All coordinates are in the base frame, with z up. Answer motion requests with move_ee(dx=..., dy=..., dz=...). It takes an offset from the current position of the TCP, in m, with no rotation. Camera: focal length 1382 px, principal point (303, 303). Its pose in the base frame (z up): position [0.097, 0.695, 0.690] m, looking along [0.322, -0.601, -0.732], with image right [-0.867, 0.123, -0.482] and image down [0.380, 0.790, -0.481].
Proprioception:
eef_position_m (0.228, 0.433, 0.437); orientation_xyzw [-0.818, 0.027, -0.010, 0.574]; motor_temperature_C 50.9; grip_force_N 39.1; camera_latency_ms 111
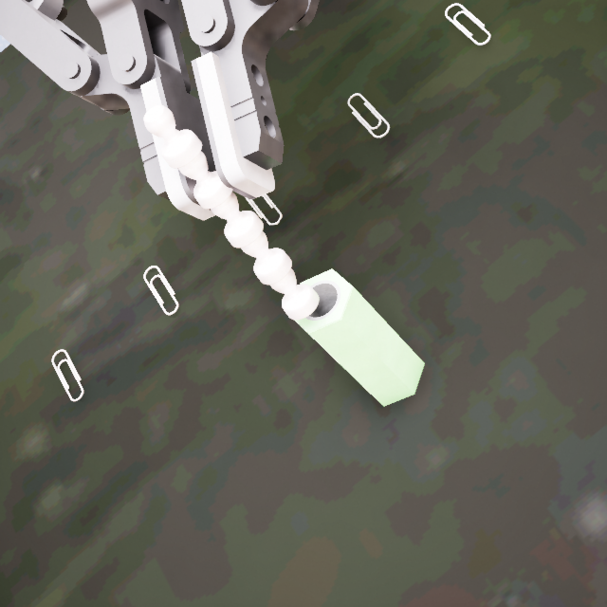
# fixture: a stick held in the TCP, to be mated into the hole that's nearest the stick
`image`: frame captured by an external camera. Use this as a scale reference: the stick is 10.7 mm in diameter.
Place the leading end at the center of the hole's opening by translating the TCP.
move_ee(dx=-0.003, dy=-0.005, dz=-0.007)

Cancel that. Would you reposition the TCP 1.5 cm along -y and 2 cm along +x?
move_ee(dx=0.020, dy=-0.015, dz=0.000)
